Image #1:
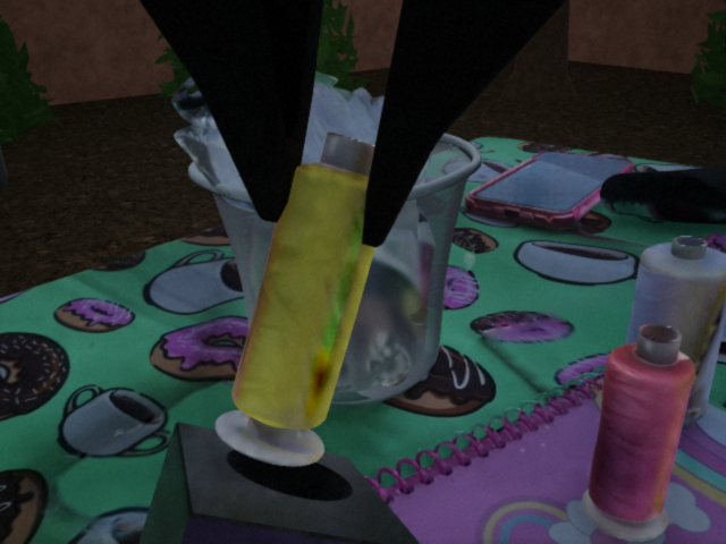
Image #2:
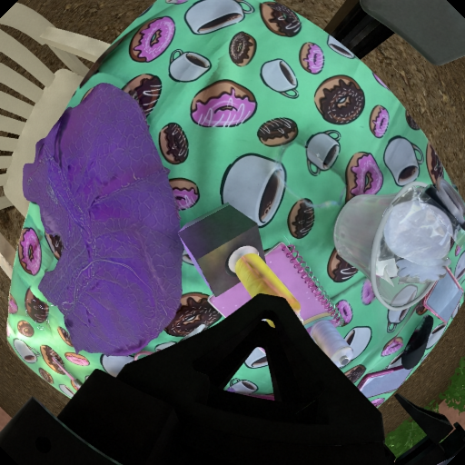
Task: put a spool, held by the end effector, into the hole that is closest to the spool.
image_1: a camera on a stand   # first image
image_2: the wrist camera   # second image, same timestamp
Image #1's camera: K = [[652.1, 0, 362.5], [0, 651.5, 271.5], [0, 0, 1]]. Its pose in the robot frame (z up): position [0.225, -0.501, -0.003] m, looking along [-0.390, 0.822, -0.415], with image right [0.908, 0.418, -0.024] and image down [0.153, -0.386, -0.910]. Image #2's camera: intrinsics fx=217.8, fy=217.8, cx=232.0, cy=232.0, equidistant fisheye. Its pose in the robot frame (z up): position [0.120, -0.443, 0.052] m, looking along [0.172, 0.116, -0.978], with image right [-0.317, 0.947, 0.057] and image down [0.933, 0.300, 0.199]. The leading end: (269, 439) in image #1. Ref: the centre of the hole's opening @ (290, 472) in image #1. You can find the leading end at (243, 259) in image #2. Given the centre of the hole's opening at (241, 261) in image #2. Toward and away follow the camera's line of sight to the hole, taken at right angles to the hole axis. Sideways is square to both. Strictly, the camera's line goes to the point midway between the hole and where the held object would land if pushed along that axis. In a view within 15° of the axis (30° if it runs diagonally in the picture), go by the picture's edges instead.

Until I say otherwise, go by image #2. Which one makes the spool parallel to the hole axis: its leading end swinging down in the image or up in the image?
Down

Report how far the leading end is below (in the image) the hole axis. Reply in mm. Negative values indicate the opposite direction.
-2.2

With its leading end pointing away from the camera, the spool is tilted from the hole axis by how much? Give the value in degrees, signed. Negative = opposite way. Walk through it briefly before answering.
Leading end at (243, 259)
30 mm back along its center line: (263, 286)
If it were straight, that would be at (269, 285)
The difference has a component of 2.7 px toward the camera
At about 0.91 px/mm, that's 2.7 / 0.91 = 3.0 mm
Its rear end leans asin(3.0 / 30) = 6° that way, so its leading end points away from the camera
Final answer: 6

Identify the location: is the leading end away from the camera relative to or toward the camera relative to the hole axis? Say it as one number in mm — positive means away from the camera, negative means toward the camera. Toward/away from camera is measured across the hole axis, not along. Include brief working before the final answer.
Image #2: leading end at (243, 259), hole at (241, 261)
Image #1: leading end at (269, 439), hole at (290, 472)
Let g be the gap along the axis, d the offset away from image #2's camera, and s the offset downward in image #2
s ≈ -2.2 mm
In image #2 it looks 0.3 mm out along the axis: 0.74 g + 0.68 d + 0.01 s = 0.3
In image #1 it looks -6.1 mm across the axis (right is positive): 0.8 d + 0.61 s = -6.1
Solving: g = 5.9 mm, d = -5.9 mm
Final answer: -5.9
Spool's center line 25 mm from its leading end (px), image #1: (301, 325)
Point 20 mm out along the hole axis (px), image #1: (318, 380)
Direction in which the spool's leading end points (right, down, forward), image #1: [-0.28, 0.95, 0.13]
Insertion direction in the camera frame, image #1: [-0.29, 0.96, -0.02]
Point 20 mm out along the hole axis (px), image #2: (256, 277)
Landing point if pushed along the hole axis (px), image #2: (239, 255)
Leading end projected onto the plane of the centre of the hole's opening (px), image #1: (261, 466)
